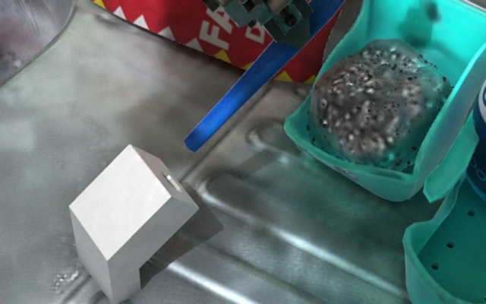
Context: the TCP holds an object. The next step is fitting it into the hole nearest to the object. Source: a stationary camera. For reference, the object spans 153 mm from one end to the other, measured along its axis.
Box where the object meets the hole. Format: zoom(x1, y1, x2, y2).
zoom(140, 70, 260, 190)
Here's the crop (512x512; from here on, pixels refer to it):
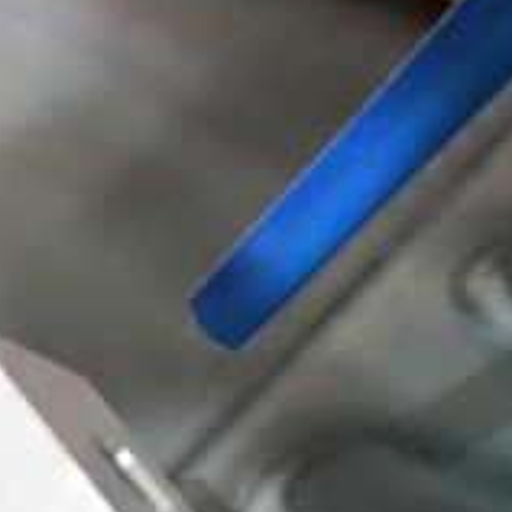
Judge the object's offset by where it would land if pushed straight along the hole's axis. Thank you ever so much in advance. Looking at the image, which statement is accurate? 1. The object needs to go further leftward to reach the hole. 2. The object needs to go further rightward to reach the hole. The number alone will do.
2
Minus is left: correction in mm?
4.9 mm
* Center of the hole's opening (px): (130, 471)
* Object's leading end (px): (207, 332)
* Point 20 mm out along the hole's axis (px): (253, 348)
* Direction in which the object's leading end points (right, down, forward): [-0.68, 0.70, 0.23]
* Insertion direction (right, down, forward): [-0.70, 0.70, 0.13]
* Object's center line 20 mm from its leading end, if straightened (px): (330, 208)
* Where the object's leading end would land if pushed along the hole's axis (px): (102, 438)
